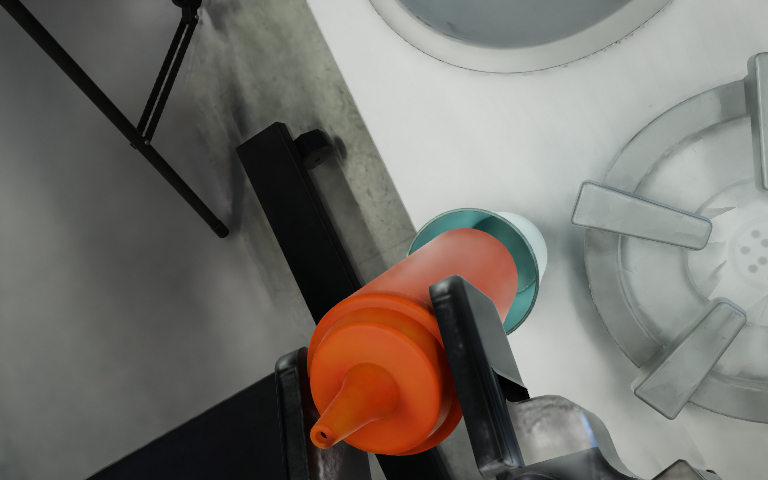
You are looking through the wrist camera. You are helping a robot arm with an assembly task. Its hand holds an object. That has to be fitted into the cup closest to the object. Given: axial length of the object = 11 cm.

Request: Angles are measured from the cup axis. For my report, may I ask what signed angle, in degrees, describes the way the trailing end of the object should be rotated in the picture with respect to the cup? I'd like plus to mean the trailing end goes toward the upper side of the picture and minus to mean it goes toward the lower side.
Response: +5.3°
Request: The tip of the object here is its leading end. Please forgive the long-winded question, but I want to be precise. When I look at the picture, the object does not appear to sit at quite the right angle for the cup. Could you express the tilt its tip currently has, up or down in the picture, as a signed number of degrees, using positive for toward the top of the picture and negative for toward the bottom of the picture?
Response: +5.3°
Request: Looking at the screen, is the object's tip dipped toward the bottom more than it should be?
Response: No
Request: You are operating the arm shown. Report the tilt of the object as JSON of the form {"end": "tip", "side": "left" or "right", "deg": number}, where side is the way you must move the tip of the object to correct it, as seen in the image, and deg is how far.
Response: {"end": "tip", "side": "right", "deg": 1.7}
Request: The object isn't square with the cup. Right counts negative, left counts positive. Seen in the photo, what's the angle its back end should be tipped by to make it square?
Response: 1.7°
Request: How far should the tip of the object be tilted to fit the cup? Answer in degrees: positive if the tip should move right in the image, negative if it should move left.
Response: +1.7°
